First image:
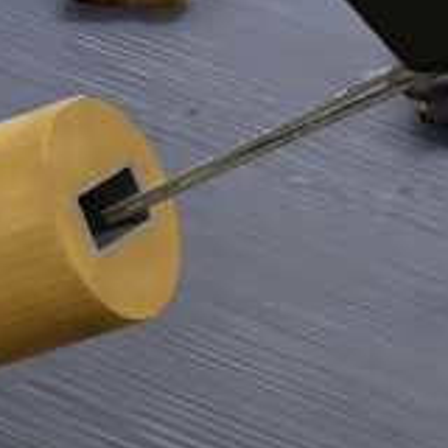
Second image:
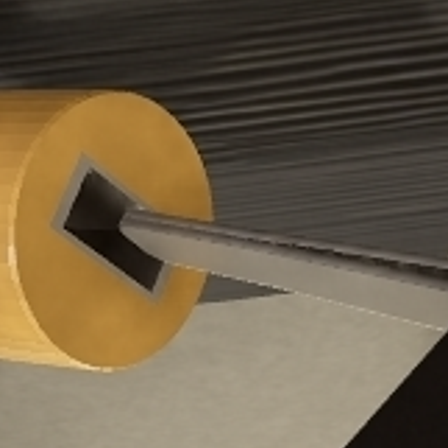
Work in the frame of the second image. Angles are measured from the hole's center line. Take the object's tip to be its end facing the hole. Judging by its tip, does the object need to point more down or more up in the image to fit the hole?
down
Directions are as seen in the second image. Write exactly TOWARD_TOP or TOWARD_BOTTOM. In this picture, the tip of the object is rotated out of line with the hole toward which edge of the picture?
TOWARD_TOP
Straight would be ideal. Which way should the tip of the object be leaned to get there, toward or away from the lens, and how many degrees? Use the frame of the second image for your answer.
Toward the lens, 3°
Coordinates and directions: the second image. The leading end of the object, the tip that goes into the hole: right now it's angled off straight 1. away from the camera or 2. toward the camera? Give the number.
1
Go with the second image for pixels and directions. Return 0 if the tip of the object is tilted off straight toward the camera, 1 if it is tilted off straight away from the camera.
1
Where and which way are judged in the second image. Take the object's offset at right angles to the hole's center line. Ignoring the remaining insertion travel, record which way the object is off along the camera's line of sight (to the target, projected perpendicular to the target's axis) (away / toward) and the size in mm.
Away, 1.6 mm
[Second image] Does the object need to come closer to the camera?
Yes.
